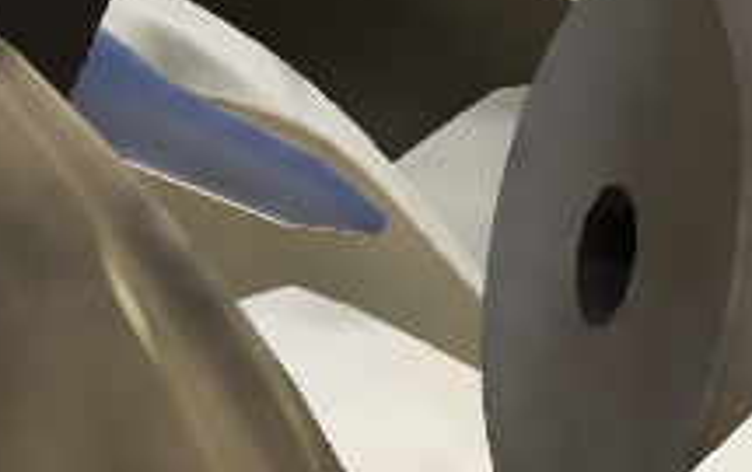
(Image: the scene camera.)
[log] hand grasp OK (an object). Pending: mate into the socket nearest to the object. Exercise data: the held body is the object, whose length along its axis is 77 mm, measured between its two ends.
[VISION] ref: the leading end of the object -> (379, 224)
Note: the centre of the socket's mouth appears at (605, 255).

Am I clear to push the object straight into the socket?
No. Tilt the object's tail end 13° toward the bottom of the picture and 7° further from the camera, pivoting on its leading end. Shift the object 7 mm further from the camera. Then guide it straight in.
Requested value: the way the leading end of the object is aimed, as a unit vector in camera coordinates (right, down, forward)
[0.80, 0.38, 0.46]
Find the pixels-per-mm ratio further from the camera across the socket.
5.0
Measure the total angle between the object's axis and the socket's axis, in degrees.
15
